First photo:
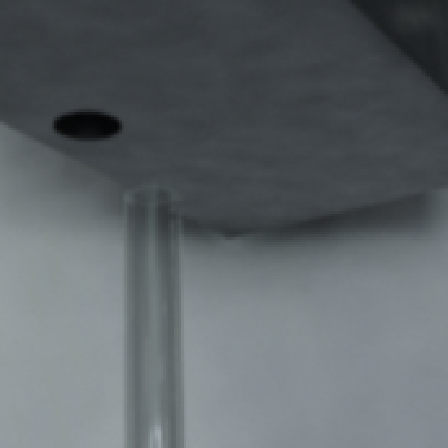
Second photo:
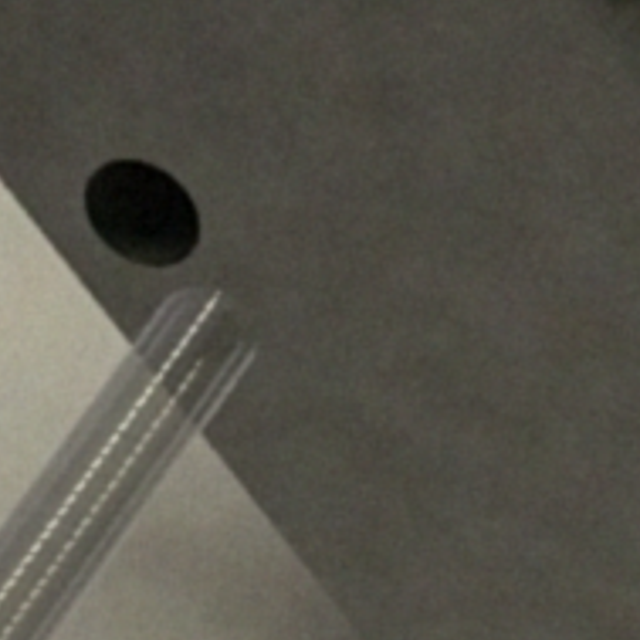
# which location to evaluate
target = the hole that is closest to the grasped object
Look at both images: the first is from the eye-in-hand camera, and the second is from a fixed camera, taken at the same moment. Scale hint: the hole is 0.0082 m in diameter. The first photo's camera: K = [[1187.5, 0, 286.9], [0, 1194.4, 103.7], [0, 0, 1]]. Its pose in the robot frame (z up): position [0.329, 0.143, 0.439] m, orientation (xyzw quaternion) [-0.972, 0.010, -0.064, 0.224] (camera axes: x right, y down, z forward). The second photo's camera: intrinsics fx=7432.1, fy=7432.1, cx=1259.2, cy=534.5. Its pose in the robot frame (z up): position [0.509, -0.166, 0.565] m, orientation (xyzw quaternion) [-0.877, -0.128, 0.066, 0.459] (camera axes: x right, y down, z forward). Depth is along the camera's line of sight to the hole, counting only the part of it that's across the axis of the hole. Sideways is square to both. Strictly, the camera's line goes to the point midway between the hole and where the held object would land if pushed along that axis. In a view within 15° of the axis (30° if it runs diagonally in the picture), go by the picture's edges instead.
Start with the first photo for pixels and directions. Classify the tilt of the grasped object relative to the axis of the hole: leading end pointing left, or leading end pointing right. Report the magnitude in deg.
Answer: left, 1°

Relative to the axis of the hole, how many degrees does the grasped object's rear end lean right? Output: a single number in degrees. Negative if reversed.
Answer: 1

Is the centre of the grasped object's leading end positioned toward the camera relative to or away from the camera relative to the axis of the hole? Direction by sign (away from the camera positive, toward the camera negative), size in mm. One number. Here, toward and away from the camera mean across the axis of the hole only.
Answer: 3

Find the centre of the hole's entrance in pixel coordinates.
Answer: (87, 126)

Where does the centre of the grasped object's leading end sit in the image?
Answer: (151, 195)

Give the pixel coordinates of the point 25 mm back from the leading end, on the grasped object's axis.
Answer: (154, 405)

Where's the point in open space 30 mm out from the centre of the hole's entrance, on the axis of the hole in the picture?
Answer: (80, 375)

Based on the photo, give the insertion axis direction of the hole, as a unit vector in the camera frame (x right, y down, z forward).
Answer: [-0.05, -0.90, 0.43]

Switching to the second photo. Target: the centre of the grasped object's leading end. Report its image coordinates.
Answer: (208, 330)

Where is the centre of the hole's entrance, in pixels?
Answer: (142, 213)

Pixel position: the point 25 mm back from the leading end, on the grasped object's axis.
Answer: (51, 547)

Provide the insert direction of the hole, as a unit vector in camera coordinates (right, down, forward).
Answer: [0.29, -0.55, 0.79]

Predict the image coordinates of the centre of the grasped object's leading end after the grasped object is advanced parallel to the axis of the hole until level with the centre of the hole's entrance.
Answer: (256, 267)

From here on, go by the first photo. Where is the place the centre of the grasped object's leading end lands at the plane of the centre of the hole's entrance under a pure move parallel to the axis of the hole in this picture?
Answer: (151, 135)

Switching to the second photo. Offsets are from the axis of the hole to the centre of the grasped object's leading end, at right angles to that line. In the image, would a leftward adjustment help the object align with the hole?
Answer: Yes

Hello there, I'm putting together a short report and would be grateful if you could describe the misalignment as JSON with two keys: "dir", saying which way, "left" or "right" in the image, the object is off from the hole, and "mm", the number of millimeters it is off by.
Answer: {"dir": "right", "mm": 8}
